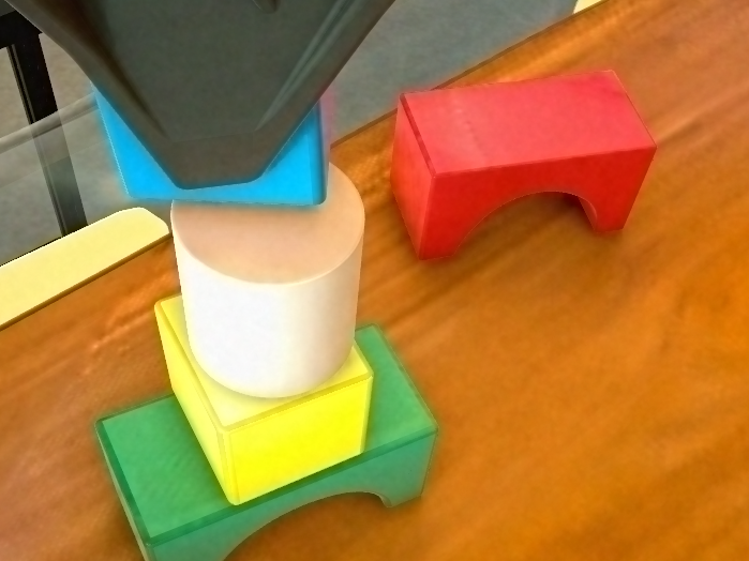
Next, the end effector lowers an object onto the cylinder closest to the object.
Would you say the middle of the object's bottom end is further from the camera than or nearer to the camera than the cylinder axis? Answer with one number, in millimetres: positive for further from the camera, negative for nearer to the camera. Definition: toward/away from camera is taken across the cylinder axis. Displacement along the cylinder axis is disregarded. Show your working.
Lower end at [235, 130], cylinder at [269, 210]
Gap along the axis ≈ 3.4 mm
Pushed straight on, it lands at [236, 147]
Its miss has a component of 63.4 px further from the camera
Scale that way ≈ 4.79 px/mm
Offset = 63.4 / 4.79 = 13.2 mm
=> 13.2

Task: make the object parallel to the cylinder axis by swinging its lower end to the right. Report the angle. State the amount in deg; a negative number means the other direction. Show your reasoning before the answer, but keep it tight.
Lower end at [235, 130]
10 mm back along its center line: [227, 78]
If it were straight, that would be at [232, 76]
The difference has a component of 5.3 px to the left
At about 7.12 px/mm, that's 5.3 / 7.12 = 0.7 mm
Its rear end leans asin(0.7 / 10) = 4° that way, so its lower end points to the right
=> -4

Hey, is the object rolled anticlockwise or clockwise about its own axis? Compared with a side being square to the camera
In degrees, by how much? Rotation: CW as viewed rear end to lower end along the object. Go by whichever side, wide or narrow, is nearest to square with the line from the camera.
Clockwise, 13°

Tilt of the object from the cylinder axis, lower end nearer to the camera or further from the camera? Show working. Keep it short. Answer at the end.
If it were straight, the object would be seen about 48° from end-on
It's seen about 46° from end-on
Its rear end leans 48 - 46 = 2° nearer to the camera, so its lower end points further from the camera
=> Further

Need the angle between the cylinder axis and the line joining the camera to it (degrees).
43°

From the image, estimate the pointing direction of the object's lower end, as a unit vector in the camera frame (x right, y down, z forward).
[-0.04, 0.49, 0.87]

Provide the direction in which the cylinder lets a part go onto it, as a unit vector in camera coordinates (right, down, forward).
[-0.11, 0.53, 0.84]

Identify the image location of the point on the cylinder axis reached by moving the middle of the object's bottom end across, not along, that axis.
[268, 194]
